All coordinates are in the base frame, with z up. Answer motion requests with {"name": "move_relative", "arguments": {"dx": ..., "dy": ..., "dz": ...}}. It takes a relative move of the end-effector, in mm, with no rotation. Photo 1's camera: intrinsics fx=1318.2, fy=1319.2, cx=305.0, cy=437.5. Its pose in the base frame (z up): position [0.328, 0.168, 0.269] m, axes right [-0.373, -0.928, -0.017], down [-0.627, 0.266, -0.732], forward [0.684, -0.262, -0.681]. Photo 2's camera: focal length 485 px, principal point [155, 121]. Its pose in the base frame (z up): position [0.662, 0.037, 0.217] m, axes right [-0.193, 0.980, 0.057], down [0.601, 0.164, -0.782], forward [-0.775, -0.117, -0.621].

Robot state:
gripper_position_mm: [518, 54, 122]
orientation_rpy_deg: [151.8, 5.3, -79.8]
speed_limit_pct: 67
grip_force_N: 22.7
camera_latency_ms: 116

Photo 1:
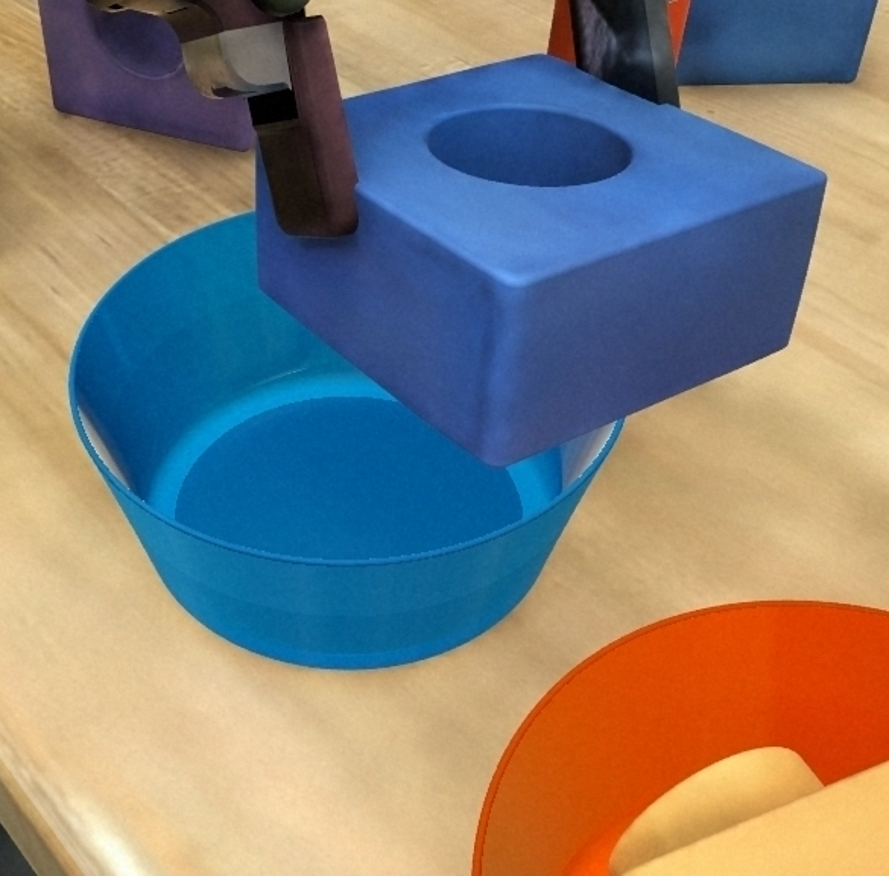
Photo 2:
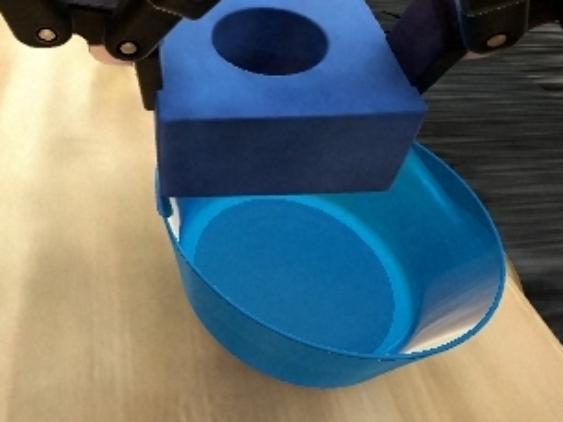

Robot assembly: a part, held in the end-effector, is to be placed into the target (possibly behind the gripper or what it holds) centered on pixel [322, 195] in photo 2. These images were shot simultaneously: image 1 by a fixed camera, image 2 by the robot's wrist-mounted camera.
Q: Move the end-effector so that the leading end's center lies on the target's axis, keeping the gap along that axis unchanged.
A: {"name": "move_relative", "arguments": {"dx": 20, "dy": 28, "dz": 0}}
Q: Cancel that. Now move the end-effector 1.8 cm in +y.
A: {"name": "move_relative", "arguments": {"dx": 0, "dy": 18, "dz": 0}}
